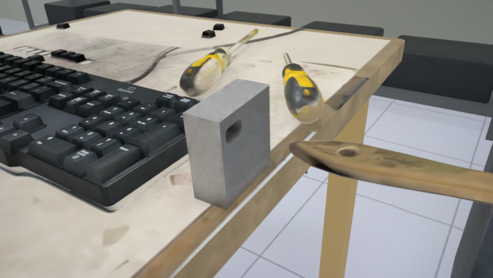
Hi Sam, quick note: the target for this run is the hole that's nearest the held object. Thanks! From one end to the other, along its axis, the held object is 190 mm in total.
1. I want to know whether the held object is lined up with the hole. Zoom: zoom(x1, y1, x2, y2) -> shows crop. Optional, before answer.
zoom(170, 38, 410, 278)
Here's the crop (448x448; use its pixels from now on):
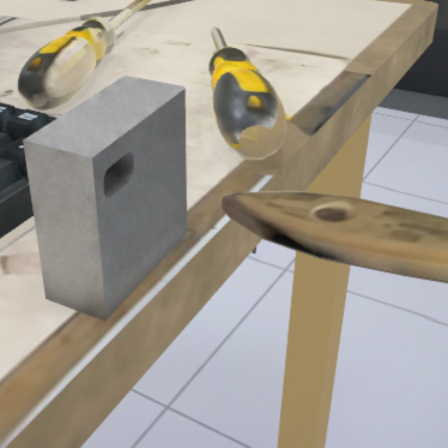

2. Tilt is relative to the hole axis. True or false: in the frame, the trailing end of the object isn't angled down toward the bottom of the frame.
True

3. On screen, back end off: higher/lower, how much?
Higher, 3°

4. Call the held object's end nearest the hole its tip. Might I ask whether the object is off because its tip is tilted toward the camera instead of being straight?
No

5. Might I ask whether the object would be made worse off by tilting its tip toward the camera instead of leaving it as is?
No
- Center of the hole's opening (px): [119, 174]
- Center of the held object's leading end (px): [224, 203]
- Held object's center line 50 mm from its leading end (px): [402, 236]
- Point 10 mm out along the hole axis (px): [147, 182]
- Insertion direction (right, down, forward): [-0.86, -0.23, 0.46]
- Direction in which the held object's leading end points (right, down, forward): [-0.76, -0.14, 0.63]
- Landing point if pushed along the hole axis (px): [119, 175]
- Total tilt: 12 deg
